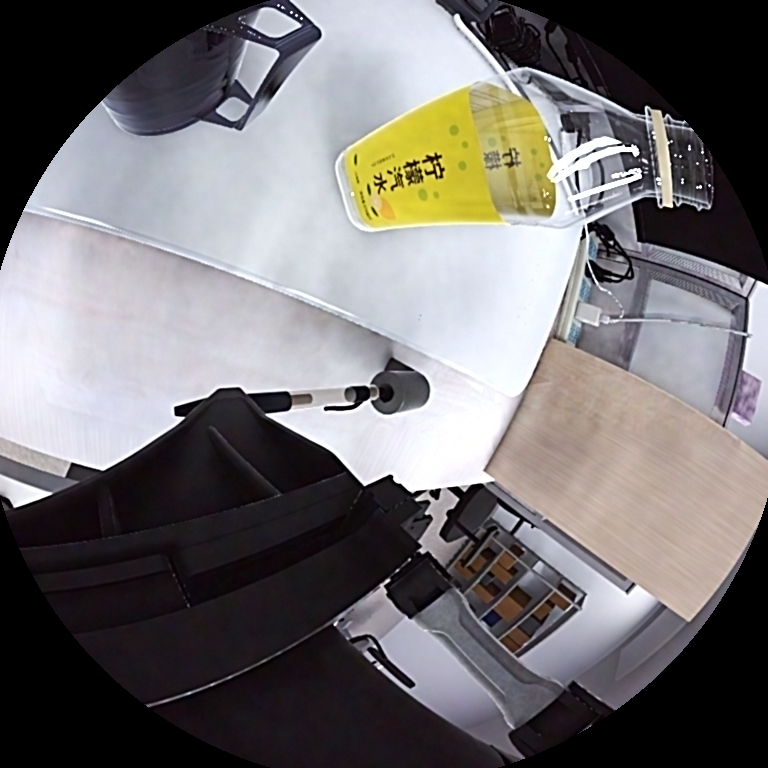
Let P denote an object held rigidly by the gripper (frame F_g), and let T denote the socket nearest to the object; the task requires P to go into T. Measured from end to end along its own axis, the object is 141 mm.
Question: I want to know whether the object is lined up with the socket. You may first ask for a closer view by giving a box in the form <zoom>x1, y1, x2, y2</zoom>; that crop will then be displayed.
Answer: <zoom>340, 350, 440, 450</zoom>
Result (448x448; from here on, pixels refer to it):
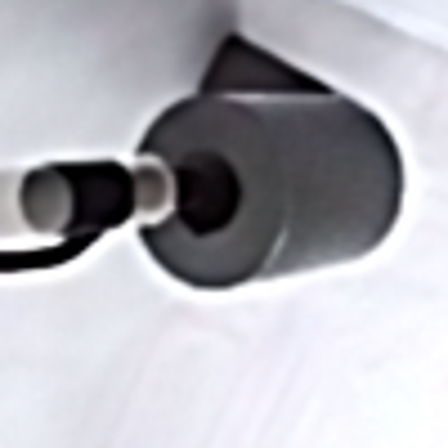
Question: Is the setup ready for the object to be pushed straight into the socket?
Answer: No. Shift the object 0.16 cm toward the bottom of the picture and 0.26 cm away from the viewer. Then push it straight in.
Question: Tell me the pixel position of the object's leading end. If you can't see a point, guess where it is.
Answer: [188, 185]
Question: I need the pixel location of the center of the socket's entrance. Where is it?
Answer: [204, 193]
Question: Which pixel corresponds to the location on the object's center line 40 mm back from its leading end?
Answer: [14, 202]
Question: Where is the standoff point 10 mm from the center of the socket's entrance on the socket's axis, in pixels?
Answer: [168, 197]
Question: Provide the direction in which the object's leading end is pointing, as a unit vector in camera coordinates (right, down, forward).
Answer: [0.60, -0.04, 0.80]
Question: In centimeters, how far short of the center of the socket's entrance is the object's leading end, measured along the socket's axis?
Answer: 0.77 cm
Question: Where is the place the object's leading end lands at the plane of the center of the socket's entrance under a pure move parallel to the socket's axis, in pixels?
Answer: [215, 183]
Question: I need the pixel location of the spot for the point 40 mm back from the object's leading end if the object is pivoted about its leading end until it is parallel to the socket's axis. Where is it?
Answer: [18, 201]
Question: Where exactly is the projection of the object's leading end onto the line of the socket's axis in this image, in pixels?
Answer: [177, 196]
